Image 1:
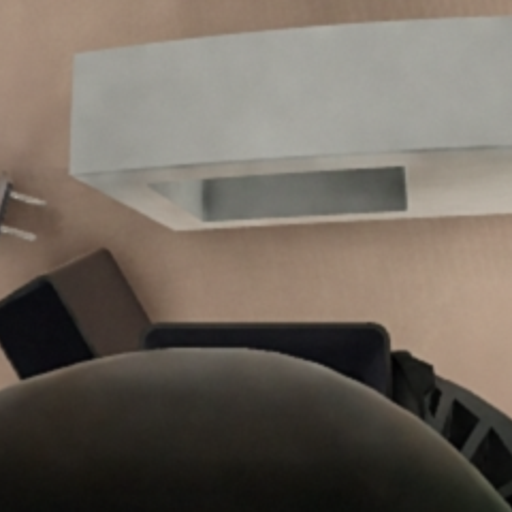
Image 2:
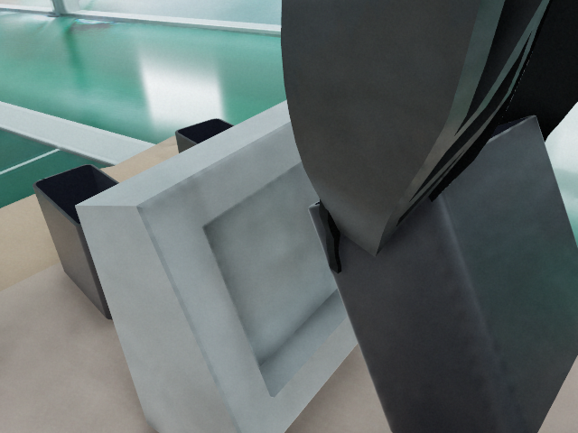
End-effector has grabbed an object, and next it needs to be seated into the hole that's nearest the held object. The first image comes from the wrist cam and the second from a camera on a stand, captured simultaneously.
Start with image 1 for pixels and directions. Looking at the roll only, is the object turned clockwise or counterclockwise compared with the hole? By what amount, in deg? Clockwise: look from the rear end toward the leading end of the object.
clockwise, 9°
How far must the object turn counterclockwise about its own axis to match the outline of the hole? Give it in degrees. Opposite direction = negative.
9
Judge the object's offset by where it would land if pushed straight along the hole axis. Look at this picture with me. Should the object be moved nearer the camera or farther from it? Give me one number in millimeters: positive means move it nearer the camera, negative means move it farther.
-2.9 mm
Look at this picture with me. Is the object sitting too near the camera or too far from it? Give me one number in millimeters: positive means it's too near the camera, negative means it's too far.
+2.9 mm
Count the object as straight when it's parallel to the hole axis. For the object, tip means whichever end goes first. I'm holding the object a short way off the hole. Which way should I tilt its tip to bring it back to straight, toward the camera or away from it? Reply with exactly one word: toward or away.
toward
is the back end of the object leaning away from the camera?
no
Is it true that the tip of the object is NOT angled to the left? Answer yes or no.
yes
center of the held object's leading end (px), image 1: (267,347)
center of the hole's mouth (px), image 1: (289,198)
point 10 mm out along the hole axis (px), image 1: (291,236)
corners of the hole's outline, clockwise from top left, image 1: (143,183), (407,166), (407,211), (203,222)
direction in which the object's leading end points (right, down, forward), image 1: [0.00, -0.95, 0.32]
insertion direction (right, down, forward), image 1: [-0.03, -0.99, 0.11]
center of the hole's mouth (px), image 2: (306,260)
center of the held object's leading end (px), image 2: (410,272)
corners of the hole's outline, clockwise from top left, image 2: (201,226), (337,137), (377,282), (271,400)
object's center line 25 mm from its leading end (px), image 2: (516,260)
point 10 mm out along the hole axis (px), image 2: (333,262)
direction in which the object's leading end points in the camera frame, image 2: [-0.67, 0.18, 0.73]
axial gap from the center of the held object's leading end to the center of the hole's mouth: 38.1 mm
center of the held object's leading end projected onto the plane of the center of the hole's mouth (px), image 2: (290,259)
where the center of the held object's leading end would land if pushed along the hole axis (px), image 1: (263,196)
